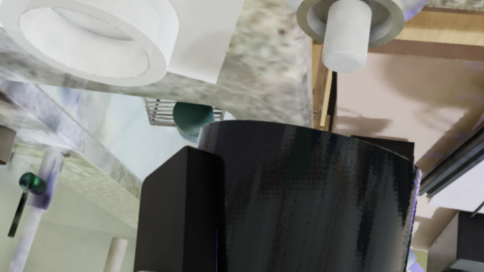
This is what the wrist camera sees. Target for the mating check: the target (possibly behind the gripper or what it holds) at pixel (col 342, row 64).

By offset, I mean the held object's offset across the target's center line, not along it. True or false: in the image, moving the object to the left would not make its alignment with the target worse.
False
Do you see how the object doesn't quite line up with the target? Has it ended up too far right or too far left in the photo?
It's ended up too far left.
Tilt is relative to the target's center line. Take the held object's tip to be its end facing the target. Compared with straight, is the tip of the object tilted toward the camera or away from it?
The tip is tilted 8° toward the camera.
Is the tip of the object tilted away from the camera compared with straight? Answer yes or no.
no
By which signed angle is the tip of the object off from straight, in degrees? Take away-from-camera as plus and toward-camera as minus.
-8°
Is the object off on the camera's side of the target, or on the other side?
the camera's side
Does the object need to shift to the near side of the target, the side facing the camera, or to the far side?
far
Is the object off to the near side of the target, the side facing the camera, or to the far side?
near
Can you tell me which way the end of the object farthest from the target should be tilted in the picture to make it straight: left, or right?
Right
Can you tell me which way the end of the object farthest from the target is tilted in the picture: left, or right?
Left
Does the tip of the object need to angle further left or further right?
Further left
